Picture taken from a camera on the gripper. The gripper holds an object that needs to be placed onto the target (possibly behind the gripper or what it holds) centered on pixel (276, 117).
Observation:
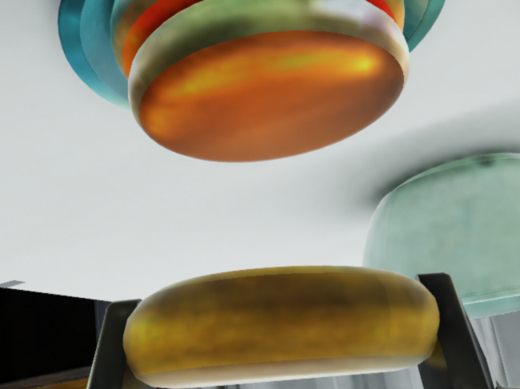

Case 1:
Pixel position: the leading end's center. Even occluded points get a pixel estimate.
x=280, y=287

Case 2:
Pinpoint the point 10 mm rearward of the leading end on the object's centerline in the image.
x=284, y=334

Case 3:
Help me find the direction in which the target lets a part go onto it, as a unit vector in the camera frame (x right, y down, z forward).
[-0.16, -0.94, 0.29]

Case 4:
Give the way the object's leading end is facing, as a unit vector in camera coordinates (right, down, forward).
[-0.08, -0.95, 0.30]

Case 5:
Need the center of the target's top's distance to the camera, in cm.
13.6 cm

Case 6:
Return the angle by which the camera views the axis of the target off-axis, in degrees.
63

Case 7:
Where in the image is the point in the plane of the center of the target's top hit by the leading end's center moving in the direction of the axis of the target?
x=252, y=113

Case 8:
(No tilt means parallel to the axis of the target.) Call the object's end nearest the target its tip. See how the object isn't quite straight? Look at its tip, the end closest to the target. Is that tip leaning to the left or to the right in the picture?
Right

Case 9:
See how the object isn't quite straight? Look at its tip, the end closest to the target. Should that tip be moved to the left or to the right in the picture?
Left

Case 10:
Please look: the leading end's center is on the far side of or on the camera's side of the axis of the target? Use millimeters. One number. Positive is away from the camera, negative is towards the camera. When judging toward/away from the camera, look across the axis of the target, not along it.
-4

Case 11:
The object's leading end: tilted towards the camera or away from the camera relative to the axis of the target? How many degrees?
1 degree away
